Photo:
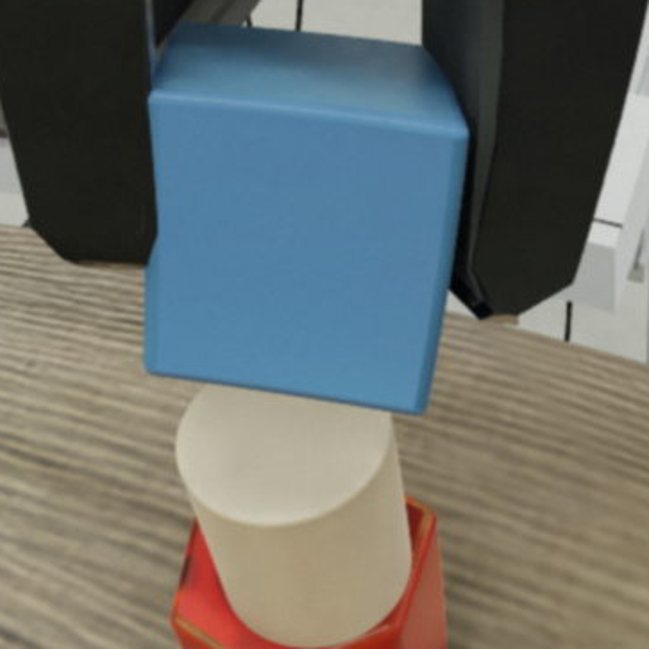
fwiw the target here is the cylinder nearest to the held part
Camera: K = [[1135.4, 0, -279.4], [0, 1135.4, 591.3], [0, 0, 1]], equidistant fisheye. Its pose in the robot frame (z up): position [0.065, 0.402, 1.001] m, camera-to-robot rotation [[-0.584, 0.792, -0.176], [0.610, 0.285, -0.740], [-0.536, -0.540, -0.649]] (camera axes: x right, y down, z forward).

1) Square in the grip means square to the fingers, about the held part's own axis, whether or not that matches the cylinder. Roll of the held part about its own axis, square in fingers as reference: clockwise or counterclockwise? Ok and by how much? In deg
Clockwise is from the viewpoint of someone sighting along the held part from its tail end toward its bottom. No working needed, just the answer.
Clockwise, 6°
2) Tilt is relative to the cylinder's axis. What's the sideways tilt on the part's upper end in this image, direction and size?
Right, 20°
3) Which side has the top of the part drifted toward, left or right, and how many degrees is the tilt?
Right, 20°
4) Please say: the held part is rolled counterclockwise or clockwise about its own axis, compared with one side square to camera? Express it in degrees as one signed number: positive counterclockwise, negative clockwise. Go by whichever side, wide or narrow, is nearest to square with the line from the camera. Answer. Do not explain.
0
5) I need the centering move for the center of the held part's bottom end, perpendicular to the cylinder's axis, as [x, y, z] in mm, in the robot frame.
[-2.7, -7.2, 0.0]
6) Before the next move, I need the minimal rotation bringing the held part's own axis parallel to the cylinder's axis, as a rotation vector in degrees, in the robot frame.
[9, 22, 0]
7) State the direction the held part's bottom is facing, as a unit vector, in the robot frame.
[0.37, -0.15, -0.92]
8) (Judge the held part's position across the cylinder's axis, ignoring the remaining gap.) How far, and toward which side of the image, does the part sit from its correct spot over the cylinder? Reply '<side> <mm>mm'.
right 4.3mm
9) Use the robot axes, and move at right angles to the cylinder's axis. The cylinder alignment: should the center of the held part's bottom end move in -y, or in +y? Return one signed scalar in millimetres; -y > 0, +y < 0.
7.2
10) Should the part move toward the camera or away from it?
away
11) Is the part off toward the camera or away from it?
toward
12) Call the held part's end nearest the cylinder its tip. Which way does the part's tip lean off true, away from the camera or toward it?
Toward
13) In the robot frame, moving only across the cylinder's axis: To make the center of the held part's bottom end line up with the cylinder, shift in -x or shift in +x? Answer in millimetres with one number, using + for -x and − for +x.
2.7
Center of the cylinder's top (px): (281, 430)
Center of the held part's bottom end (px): (290, 331)
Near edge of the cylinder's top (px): (303, 520)
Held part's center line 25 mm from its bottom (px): (305, 109)
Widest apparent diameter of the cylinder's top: 221 px
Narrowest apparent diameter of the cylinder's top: 171 px
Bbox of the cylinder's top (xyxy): [174, 346, 391, 523]
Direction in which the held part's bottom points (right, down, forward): [0.18, 0.74, 0.64]
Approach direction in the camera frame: [0.54, 0.54, 0.65]
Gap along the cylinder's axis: 22.0 mm
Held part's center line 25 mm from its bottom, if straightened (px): (232, 145)
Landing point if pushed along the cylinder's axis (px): (323, 459)
